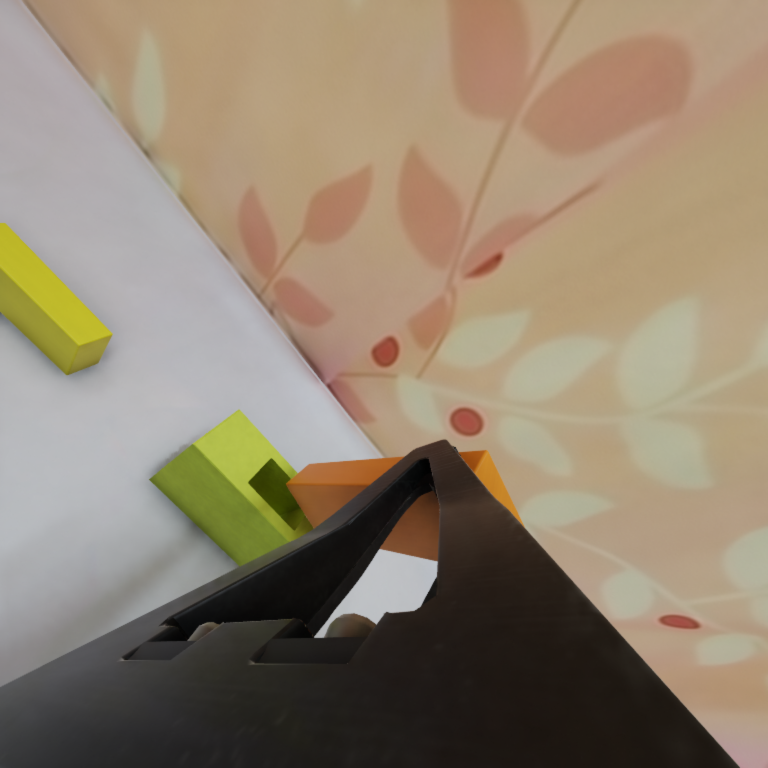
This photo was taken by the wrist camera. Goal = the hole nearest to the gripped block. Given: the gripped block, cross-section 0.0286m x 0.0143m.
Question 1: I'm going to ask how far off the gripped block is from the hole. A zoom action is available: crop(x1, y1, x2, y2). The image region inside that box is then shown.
crop(190, 360, 470, 640)
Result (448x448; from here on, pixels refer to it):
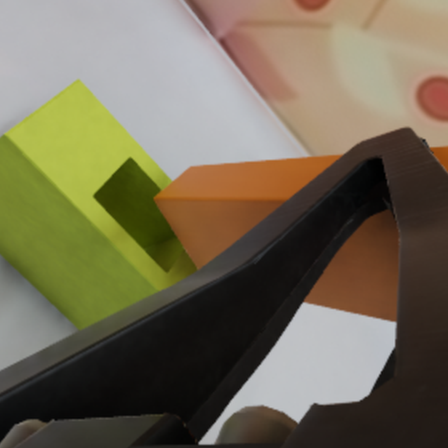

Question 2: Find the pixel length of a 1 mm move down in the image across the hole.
3.6

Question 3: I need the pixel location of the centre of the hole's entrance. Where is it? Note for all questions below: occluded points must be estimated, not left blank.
(148, 213)

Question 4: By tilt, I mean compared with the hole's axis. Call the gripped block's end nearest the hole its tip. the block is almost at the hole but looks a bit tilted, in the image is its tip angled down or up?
its tip is angled up.

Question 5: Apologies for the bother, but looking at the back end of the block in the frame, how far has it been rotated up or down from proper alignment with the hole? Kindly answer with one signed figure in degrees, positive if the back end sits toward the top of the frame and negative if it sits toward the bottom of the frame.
-12°

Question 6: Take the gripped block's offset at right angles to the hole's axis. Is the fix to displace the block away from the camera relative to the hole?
No

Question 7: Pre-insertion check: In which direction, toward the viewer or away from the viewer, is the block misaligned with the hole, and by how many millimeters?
Away from the viewer, 5.5 mm

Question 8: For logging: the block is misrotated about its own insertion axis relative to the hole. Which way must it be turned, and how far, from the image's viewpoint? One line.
counterclockwise 7 degrees

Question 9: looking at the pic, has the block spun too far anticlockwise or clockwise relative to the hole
clockwise

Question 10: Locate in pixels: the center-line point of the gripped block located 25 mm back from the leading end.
(252, 226)

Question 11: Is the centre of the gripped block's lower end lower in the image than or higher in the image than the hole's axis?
Lower

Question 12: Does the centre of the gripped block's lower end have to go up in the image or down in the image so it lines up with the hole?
Up

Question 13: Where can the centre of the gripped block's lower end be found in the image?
(197, 222)

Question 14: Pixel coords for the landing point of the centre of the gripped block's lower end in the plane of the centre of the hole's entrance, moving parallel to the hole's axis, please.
(171, 232)

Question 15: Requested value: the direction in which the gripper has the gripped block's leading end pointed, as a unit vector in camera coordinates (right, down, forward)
[-0.69, 0.22, 0.69]

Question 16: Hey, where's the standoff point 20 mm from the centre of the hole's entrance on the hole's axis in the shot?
(189, 195)

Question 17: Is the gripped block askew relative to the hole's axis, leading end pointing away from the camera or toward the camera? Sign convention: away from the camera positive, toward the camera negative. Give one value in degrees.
9

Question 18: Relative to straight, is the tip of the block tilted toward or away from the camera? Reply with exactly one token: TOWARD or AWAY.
AWAY

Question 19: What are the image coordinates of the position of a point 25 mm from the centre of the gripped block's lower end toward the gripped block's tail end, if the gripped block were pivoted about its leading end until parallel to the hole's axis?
(257, 200)
